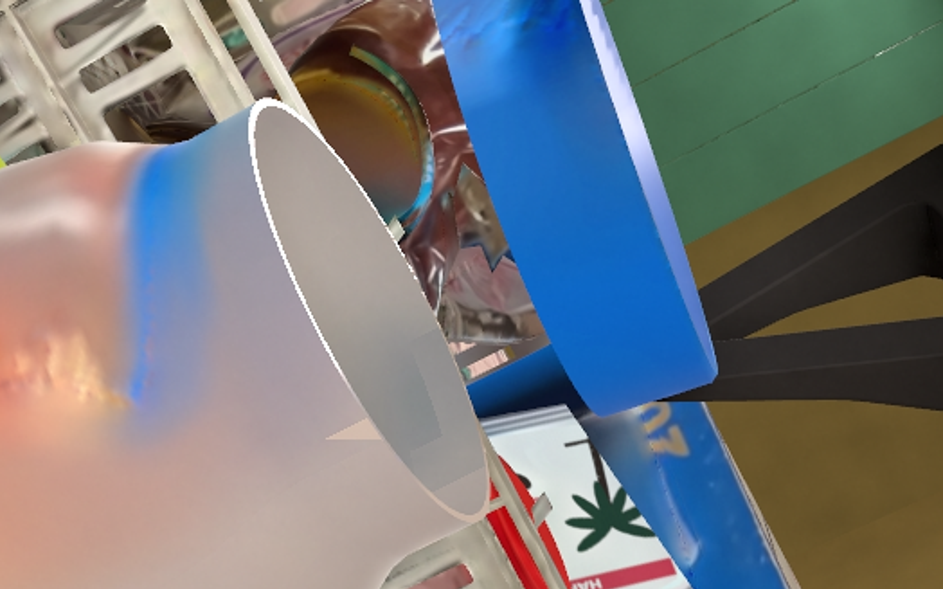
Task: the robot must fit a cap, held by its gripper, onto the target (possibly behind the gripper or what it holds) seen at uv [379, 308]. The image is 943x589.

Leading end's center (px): (524, 173)
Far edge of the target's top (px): (419, 283)
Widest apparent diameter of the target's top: 471 px
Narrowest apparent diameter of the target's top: 112 px
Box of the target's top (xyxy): [249, 100, 489, 521]
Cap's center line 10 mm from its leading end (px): (586, 151)
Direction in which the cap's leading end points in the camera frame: [-0.93, 0.31, 0.21]
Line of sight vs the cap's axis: 83°
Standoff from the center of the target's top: 29.0 mm
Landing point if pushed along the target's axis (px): (361, 260)
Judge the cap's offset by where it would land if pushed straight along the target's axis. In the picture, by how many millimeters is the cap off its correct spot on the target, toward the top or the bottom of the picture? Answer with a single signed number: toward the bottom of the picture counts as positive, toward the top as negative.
-8.0 mm
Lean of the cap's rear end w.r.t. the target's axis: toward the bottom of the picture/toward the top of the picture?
Down
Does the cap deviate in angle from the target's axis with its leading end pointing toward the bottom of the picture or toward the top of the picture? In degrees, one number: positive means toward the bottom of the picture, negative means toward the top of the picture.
-8
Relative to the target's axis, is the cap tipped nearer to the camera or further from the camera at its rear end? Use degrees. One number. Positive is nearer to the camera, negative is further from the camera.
2
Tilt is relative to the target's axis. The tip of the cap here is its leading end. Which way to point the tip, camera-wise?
Toward the camera.
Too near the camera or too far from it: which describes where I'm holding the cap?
Too far from it.
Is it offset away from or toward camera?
Away
